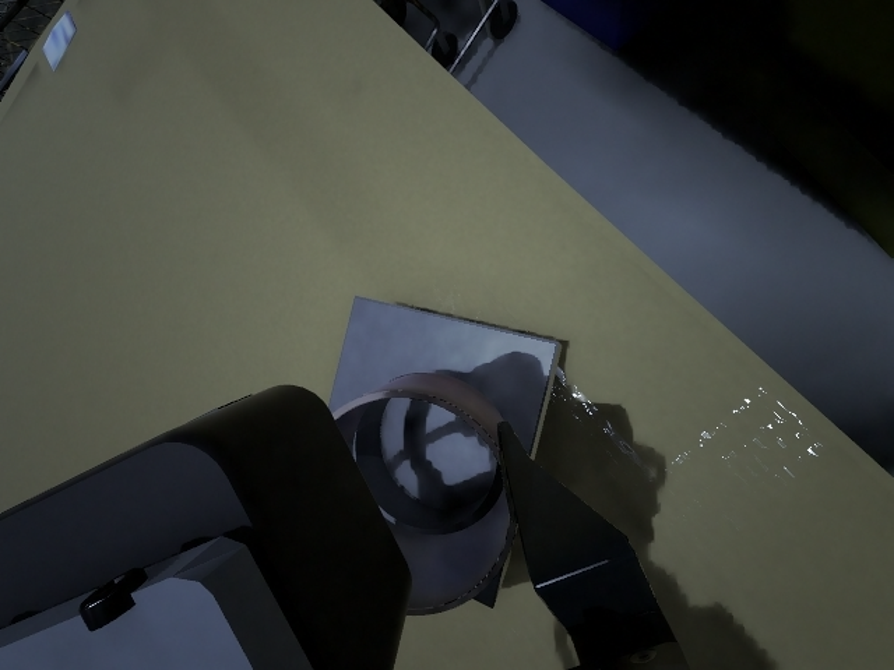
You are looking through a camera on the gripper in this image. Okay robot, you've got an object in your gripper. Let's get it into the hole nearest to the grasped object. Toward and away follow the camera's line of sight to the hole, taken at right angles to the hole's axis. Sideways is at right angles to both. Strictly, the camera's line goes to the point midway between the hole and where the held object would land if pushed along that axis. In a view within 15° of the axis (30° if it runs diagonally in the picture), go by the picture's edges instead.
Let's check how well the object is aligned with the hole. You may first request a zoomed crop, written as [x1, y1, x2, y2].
[280, 320, 580, 620]
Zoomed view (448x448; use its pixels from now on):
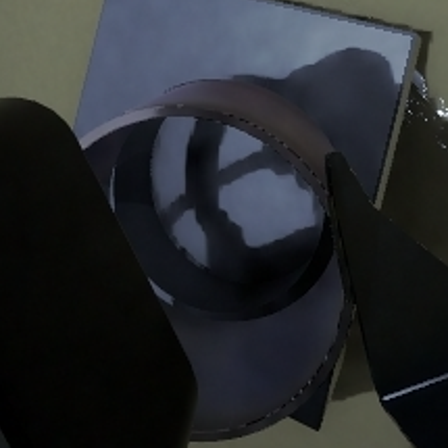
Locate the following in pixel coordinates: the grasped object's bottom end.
(222, 205)
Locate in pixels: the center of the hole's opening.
(211, 193)
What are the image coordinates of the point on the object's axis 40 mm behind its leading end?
(190, 260)
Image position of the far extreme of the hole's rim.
(125, 244)
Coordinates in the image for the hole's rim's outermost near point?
(306, 137)
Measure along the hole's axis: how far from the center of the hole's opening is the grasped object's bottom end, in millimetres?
18.2 mm
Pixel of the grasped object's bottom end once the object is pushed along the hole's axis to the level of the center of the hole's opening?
(241, 192)
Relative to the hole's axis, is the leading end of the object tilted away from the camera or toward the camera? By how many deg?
Away, 5°
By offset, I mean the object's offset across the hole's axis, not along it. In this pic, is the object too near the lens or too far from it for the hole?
Too near
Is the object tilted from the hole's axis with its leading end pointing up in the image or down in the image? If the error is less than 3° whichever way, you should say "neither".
Up
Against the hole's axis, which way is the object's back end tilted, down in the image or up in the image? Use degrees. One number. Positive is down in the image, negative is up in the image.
10
